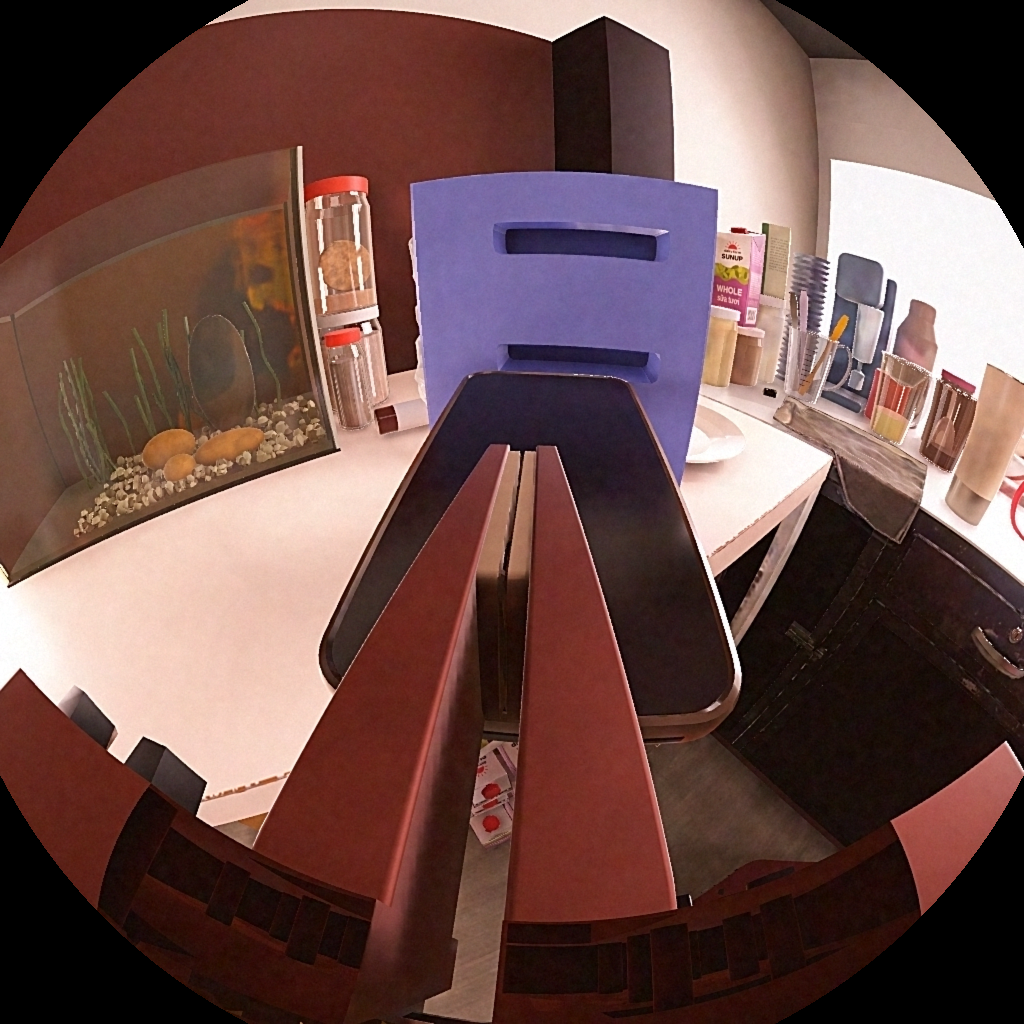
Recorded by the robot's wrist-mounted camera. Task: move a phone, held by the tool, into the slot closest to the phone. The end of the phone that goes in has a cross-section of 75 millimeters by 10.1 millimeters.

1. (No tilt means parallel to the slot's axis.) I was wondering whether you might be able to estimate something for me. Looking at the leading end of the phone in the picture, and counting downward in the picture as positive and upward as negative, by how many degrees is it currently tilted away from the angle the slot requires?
-3°
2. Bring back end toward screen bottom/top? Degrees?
Toward screen top, 3°
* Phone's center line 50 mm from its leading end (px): (545, 427)
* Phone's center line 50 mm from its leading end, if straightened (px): (536, 421)
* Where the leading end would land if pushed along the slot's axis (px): (550, 372)
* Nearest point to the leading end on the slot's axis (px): (578, 370)
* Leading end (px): (547, 381)
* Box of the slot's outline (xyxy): [496, 344, 661, 384]
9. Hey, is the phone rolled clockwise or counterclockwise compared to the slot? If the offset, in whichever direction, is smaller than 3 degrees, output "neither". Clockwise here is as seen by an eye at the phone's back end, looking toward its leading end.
neither
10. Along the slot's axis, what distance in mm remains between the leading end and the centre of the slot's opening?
Hard to tell from nearly end-on: probably 4 to 25 mm. A look from the side would help.
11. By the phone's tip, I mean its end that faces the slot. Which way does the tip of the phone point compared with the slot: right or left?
Left
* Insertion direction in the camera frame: [0.15, -0.57, 0.81]
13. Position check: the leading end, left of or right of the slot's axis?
Left
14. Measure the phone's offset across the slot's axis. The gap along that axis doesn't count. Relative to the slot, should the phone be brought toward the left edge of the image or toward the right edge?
It should be brought toward the right edge.
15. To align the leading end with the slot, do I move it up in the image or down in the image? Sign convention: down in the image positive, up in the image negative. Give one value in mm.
-6.3
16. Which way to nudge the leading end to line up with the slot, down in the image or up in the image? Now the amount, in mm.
Up, 6.3 mm
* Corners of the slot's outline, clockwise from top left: (496, 344), (661, 353), (657, 384), (497, 374)
